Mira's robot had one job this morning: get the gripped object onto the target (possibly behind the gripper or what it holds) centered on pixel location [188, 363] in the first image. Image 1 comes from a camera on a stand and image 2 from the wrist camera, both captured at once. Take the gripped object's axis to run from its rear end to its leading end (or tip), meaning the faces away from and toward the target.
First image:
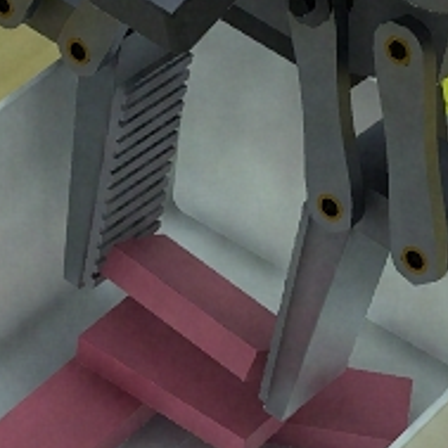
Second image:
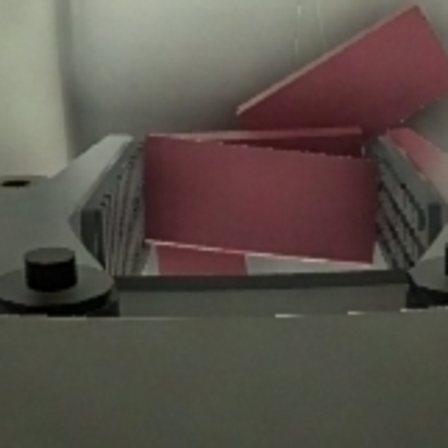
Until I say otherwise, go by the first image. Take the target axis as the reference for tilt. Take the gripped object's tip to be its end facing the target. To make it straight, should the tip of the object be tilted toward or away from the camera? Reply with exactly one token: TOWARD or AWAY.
AWAY

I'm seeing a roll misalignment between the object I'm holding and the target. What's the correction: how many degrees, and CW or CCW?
8.8° CCW

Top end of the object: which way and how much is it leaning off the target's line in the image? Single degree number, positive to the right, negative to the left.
14.0°

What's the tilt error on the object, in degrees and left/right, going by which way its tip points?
14.0° left

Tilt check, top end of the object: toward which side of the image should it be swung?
Left

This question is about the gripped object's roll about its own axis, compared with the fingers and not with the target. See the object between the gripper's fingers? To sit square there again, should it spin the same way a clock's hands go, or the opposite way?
It should spin the opposite way to a clock's hands, by 7.7°.

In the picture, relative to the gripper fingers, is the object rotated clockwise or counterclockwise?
It's rotated clockwise.

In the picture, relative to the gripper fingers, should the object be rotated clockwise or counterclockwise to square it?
It should be rotated counterclockwise.
